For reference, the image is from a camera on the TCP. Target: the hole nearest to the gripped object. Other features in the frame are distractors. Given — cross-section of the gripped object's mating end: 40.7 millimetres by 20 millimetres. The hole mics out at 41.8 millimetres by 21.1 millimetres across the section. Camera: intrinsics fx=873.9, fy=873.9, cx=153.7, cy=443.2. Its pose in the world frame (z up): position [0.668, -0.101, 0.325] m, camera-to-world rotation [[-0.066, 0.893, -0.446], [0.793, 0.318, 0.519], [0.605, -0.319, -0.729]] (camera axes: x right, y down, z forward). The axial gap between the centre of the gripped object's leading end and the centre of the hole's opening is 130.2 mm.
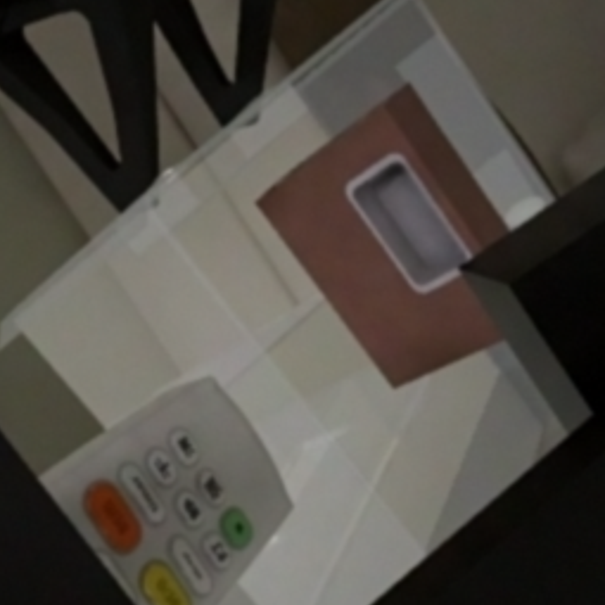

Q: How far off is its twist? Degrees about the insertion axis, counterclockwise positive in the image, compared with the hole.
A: -5
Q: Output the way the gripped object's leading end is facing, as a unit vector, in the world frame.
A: [-0.77, 0.60, 0.20]
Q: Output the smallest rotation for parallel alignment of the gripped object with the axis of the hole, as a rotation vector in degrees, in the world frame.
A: [-6, -10, 4]
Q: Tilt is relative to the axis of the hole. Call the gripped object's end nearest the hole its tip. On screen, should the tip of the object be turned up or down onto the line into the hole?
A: down
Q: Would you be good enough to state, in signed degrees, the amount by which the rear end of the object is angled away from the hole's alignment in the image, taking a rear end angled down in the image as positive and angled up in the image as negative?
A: +5°
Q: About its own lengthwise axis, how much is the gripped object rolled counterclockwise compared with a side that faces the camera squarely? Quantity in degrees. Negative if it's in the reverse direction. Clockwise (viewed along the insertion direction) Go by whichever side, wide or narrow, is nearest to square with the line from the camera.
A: -19
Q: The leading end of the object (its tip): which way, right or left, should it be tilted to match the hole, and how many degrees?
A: Left, 11°
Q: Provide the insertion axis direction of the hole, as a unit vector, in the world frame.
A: [-0.84, 0.55, 0.00]
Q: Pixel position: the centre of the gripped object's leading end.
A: [238, 441]
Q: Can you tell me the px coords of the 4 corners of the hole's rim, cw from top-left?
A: [348, 192], [399, 157], [470, 260], [418, 288]
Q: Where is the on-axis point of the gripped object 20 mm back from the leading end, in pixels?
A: [185, 490]
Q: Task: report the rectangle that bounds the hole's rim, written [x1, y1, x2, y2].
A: [348, 157, 470, 288]
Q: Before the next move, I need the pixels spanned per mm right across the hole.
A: 3.0
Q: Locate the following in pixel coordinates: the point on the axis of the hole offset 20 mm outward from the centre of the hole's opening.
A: [390, 251]
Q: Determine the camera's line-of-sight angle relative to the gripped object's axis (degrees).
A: 55
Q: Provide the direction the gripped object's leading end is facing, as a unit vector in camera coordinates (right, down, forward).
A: [0.65, -0.56, 0.51]
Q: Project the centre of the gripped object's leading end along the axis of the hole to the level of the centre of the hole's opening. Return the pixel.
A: [403, 222]
